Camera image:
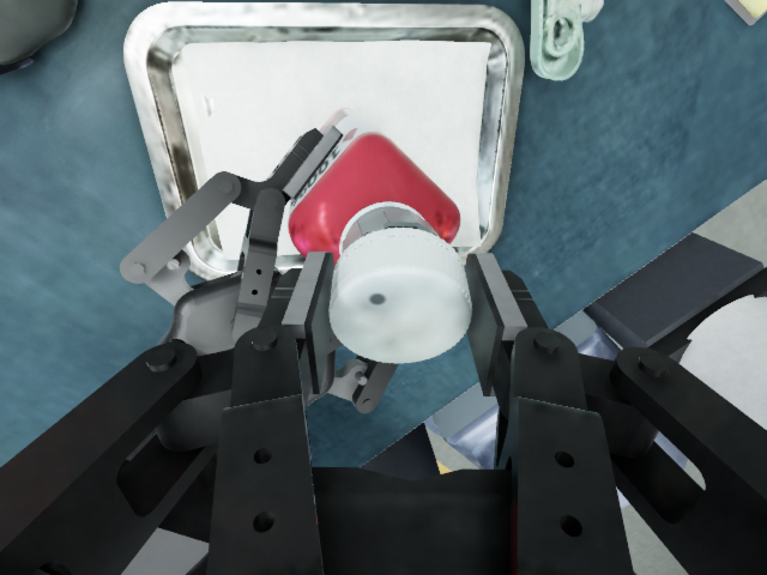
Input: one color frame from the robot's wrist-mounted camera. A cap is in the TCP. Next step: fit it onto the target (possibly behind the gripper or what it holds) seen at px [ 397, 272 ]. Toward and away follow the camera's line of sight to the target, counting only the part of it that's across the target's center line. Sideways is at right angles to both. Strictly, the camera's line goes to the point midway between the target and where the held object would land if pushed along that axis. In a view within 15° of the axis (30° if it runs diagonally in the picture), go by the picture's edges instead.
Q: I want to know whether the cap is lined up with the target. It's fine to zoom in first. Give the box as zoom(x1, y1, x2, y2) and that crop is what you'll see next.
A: zoom(270, 180, 480, 390)
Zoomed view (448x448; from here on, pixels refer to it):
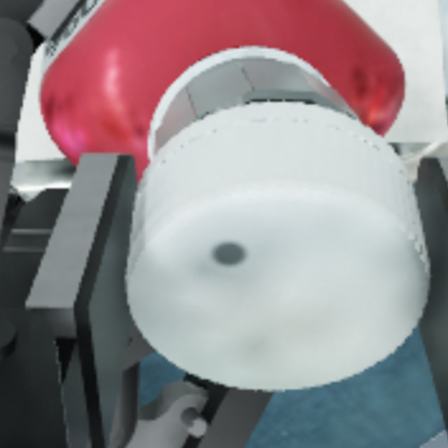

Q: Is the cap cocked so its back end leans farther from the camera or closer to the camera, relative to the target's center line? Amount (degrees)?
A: farther, 10.7°

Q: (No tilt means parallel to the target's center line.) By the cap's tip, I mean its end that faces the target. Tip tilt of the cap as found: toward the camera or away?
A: As found, the tip is tilted 10.7° toward the camera.

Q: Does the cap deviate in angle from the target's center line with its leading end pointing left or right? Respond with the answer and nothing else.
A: right

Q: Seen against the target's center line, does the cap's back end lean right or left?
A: left

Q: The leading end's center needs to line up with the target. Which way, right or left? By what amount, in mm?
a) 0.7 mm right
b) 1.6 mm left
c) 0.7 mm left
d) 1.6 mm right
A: a
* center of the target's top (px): (271, 196)
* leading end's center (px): (273, 214)
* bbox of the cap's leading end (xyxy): [135, 98, 413, 306]
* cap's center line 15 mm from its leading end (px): (277, 288)
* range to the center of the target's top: 13.3 cm
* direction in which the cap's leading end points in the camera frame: [0.00, -0.68, 0.73]
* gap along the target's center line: 6.0 mm
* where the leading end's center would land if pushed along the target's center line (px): (266, 196)
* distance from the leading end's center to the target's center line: 0.8 mm
